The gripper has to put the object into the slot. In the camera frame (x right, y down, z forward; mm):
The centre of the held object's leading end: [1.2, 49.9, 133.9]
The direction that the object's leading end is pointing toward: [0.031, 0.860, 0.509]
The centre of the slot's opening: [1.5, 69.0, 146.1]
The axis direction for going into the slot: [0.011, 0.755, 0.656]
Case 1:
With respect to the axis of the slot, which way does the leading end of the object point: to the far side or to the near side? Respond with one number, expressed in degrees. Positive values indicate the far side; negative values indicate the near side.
-10
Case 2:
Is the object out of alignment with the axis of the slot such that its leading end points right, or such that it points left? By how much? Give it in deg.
1° right
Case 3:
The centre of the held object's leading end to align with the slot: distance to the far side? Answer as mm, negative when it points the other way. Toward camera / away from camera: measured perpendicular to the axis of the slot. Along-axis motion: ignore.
-3.3
